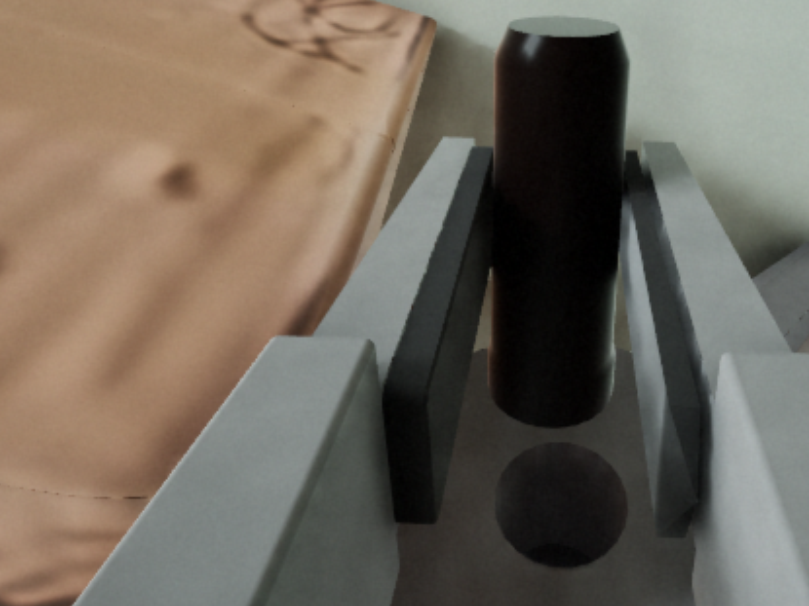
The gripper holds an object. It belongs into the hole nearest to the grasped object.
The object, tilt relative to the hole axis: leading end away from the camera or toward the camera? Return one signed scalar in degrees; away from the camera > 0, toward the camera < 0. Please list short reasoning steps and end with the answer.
Leading end at (550, 382)
30 mm back along its center line: (558, 172)
If it were straight, that would be at (557, 188)
The difference has a component of 17.9 px away from the camera
At about 4.54 px/mm, that's 17.9 / 4.54 = 3.9 mm
Its rear end leans asin(3.9 / 30) = 7° that way, so its leading end points toward the camera
Final answer: -7
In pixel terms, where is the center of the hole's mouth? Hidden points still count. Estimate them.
(560, 499)
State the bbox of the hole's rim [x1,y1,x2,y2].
[493, 442, 628, 568]
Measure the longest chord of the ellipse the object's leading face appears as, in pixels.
125 px
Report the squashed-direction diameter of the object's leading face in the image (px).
85 px
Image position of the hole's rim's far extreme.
(562, 442)
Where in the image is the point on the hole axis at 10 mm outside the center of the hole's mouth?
(563, 455)
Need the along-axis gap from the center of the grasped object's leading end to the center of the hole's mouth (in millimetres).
24.3 mm
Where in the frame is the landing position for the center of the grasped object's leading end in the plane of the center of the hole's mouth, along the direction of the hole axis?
(546, 498)
